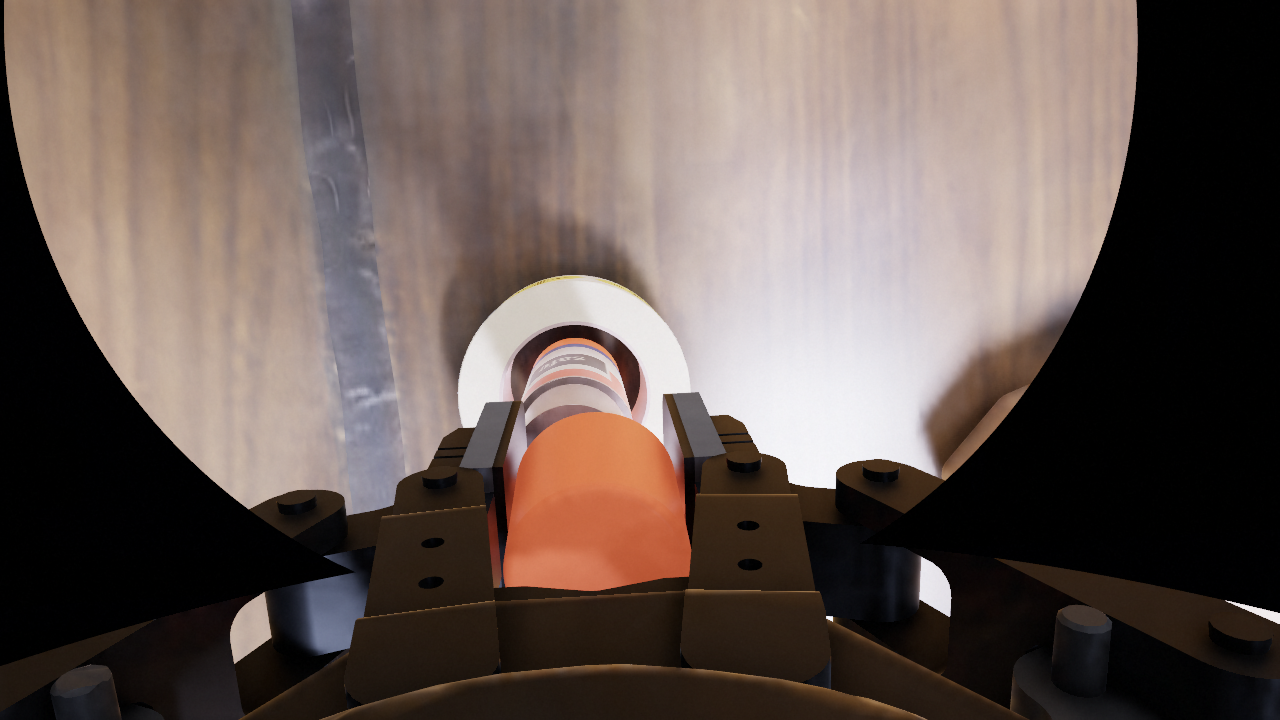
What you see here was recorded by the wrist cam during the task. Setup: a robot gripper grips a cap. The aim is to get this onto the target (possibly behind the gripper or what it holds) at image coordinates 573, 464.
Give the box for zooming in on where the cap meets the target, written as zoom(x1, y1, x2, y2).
zoom(480, 300, 760, 580)
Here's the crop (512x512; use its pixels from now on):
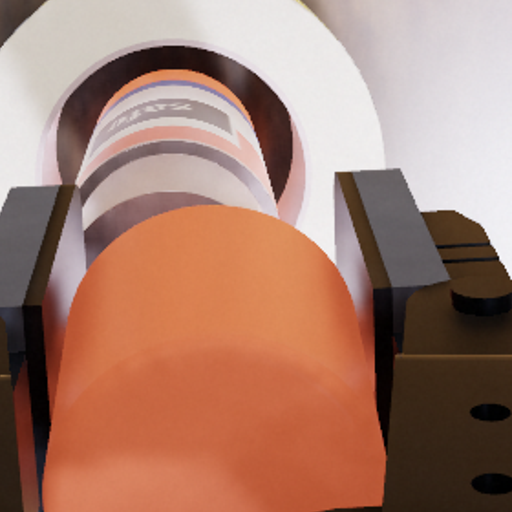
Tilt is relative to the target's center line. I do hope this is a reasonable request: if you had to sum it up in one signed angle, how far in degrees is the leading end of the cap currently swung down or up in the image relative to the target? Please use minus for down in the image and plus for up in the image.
+9.0°
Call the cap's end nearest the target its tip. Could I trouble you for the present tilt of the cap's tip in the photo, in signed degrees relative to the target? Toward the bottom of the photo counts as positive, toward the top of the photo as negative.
-9.0°
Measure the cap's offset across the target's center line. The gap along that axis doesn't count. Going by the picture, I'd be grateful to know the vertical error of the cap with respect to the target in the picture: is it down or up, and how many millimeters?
Up, 2.1 mm
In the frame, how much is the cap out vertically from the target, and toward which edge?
2.1 mm, toward the top edge
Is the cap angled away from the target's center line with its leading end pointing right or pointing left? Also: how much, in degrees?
right, 0.4°
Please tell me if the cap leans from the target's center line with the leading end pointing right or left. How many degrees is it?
right, 0.4°
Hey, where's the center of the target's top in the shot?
[170, 301]
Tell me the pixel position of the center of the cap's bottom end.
[212, 341]
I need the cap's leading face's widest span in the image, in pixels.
292 px
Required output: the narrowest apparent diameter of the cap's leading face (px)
265 px
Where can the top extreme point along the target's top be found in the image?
[169, 190]
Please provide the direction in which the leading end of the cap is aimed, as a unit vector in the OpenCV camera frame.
[-0.06, -0.29, 0.95]
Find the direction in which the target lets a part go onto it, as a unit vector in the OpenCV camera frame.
[-0.07, -0.14, 0.99]
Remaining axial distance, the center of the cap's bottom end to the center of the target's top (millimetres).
Can't tell exactly from nearly end-on: about 11 to 30 mm. A side view would settle it.
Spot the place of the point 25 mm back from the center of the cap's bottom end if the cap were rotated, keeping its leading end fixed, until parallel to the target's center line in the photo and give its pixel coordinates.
[218, 430]
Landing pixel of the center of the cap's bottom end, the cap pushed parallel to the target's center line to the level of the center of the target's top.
[208, 281]
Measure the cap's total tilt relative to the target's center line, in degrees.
9.0°
